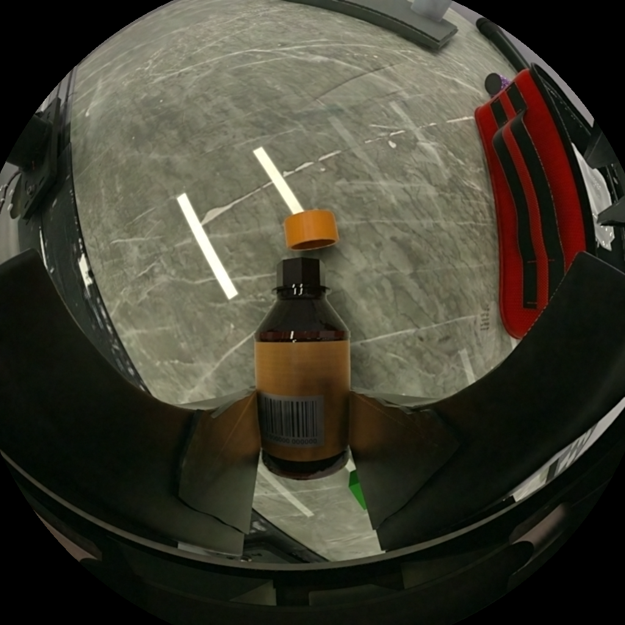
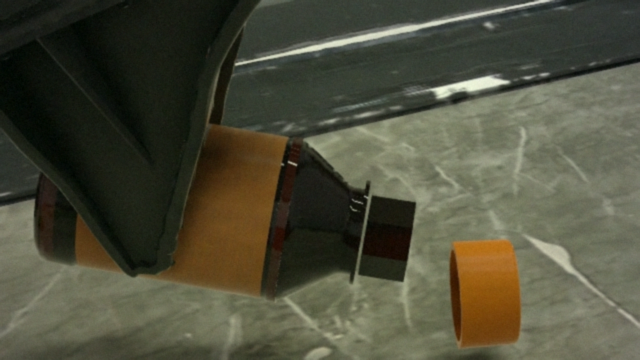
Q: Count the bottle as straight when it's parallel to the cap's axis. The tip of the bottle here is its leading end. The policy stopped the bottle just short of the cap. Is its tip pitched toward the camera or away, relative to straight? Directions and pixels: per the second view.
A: Its tip is pitched toward the camera.
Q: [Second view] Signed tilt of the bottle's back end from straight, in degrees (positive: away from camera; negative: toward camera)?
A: +2°
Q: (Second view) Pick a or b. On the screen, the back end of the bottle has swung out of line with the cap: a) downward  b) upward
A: b
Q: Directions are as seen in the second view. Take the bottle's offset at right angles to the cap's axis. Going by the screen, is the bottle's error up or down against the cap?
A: The error is up on the screen.
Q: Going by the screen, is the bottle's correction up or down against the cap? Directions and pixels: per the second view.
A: The correction is down on the screen.
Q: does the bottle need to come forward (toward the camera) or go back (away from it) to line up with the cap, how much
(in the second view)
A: forward, 1 mm
